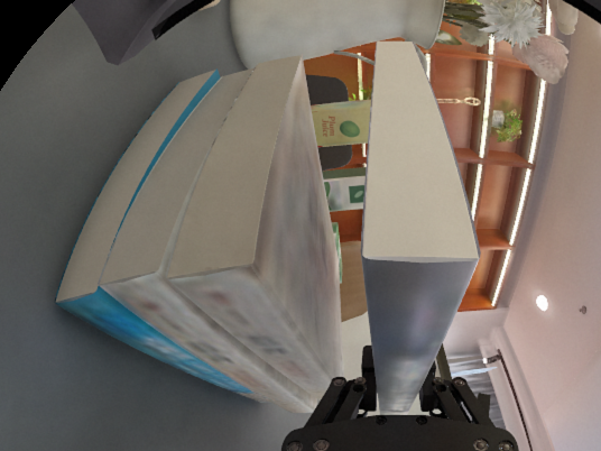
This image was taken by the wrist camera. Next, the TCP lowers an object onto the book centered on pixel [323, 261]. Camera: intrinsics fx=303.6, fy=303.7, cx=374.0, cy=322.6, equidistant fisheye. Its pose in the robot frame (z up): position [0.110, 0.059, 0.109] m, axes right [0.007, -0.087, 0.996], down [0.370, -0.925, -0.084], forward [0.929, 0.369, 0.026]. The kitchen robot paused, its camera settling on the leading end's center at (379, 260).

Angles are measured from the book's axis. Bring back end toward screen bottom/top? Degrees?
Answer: Toward screen top, 4°

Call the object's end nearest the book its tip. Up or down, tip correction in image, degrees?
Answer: Down 4°
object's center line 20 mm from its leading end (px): (411, 260)

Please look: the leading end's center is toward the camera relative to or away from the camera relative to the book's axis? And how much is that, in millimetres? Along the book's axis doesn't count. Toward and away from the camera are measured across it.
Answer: Hard to tell from this view: somewhere between 35.0 mm toward and 9.0 mm toward. A closer look or another angle would help.
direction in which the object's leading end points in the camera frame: [-1.00, 0.00, 0.04]

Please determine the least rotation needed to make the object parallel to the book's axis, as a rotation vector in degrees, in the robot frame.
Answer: [-6, 2, 0]

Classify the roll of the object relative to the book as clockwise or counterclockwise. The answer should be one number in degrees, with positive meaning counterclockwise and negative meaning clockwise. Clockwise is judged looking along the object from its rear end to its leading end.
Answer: -3

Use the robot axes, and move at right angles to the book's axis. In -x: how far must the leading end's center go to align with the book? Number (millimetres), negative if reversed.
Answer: -11.5

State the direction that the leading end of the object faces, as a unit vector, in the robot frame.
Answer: [0.03, 0.11, -0.99]
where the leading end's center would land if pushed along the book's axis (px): (321, 265)

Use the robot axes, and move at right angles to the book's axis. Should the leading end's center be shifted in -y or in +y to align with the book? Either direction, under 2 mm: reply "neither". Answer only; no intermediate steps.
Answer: +y
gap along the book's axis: 37.0 mm

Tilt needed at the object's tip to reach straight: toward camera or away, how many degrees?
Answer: Toward, 5°

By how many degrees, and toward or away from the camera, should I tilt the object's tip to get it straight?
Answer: 5 degrees, toward the camera.
